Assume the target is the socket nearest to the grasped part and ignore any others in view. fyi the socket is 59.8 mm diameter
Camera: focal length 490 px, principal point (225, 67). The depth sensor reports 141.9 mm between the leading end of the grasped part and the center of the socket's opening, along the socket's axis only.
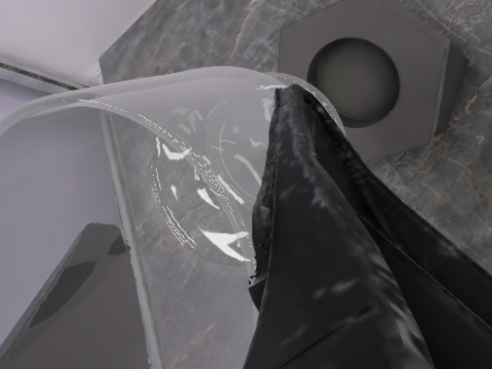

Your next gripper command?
Tilt the grasped part's rear end 5° left and 6° toward the bottom of the picture, pivoting on its leading end. Move the grasped part 5 mm left and 4 mm toward the bottom of the picture. Then guide it straight in.
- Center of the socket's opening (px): (351, 83)
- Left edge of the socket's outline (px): (307, 78)
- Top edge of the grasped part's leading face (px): (278, 72)
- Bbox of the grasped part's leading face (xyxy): [210, 72, 347, 215]
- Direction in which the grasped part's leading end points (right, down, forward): [0.39, -0.07, 0.92]
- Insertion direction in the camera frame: [0.47, -0.17, 0.87]
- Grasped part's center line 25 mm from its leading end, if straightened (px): (247, 165)
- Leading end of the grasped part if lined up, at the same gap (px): (262, 152)
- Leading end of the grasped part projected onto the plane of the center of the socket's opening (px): (359, 77)
